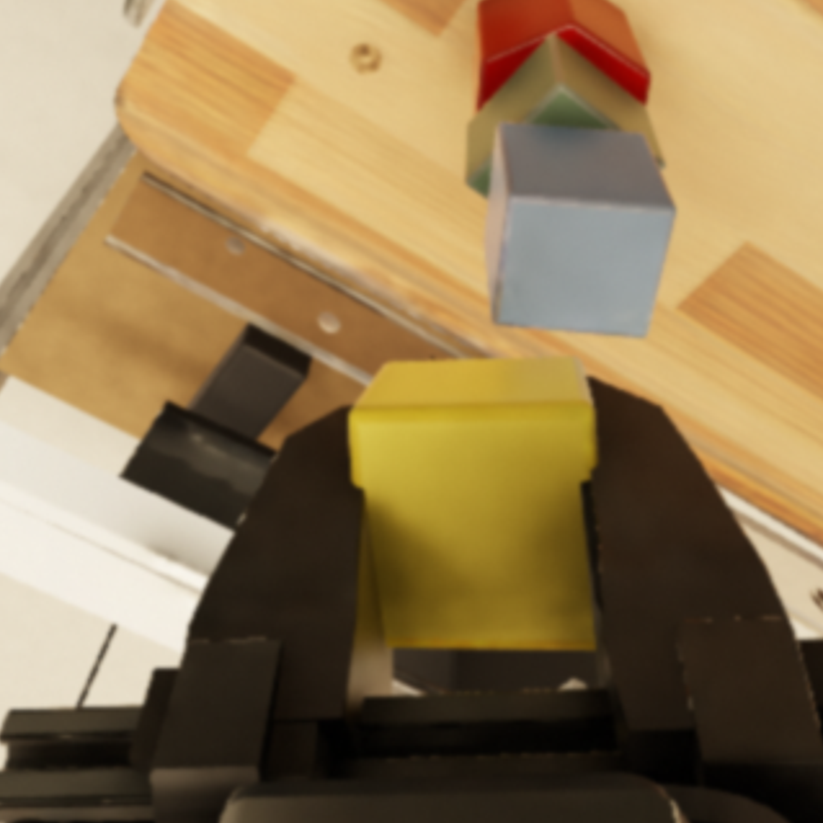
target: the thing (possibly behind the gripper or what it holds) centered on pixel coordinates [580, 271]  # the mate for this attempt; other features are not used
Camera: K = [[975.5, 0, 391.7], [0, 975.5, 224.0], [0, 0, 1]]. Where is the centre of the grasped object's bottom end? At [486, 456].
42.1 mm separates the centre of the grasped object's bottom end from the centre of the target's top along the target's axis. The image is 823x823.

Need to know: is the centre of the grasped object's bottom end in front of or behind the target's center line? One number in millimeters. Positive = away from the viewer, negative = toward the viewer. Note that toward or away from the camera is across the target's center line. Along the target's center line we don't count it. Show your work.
Leading end at [486, 456], target at [580, 271]
Gap along the axis ≈ 42.1 mm
Pushed straight on, it lands at [488, 287]
Its miss has a component of 11.6 px away from the viewer
Scale that way ≈ 4.53 px/mm
Offset = 11.6 / 4.53 = 2.6 mm
=> 2.6
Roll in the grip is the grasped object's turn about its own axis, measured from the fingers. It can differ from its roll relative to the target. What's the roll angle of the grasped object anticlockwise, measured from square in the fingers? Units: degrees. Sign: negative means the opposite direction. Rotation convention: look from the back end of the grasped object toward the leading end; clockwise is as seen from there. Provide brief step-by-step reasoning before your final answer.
Across its leading end, its midline runs from [389, 458] to [587, 455]
Square in the fingers, that would run from [389, 462] to [587, 450]
So it's rolled about 2° clockwise
=> -2
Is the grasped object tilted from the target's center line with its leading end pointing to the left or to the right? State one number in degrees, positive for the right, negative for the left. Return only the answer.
1
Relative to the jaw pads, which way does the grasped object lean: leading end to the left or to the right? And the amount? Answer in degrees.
2° right
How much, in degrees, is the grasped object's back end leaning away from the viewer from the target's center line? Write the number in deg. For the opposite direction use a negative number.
-29
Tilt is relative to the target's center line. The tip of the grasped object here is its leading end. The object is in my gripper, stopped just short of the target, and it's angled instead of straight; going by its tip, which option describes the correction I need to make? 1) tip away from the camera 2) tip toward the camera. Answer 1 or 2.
2
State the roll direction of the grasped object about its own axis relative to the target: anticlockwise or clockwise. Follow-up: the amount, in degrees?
10° anticlockwise
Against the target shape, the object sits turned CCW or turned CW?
CCW
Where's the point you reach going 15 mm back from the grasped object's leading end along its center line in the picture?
[479, 490]
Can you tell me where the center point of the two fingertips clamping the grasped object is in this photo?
[479, 457]
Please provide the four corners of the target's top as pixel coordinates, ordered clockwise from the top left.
[507, 194], [679, 208], [647, 342], [490, 328]
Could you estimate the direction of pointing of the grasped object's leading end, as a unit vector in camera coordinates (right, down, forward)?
[0.16, -0.06, 0.99]
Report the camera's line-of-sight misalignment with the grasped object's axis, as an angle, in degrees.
17
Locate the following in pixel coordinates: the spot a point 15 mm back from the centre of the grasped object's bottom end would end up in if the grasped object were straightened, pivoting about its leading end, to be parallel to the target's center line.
[486, 539]
